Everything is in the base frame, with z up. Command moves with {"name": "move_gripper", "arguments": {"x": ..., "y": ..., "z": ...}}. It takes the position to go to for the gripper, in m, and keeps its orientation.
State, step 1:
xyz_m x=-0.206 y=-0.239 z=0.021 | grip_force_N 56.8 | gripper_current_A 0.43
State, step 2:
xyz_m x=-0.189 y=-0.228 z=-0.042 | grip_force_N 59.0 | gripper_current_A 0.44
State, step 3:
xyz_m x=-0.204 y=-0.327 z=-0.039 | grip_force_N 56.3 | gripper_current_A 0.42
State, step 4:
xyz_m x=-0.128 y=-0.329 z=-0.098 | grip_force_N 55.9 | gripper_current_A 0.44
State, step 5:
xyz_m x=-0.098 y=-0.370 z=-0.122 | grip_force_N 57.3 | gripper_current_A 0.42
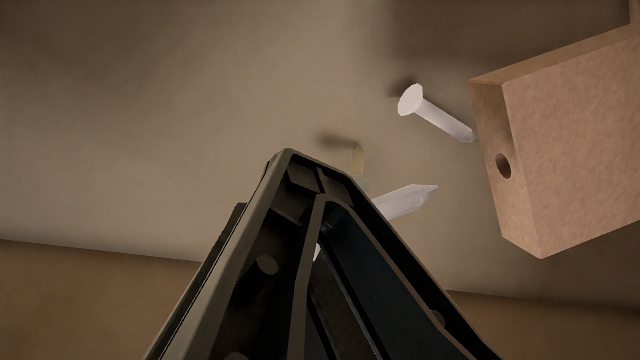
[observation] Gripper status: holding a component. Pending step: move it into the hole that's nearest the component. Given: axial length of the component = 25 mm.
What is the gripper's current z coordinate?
-0.122 m

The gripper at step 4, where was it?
x=-0.128 y=-0.329 z=-0.098

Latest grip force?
57.3 N
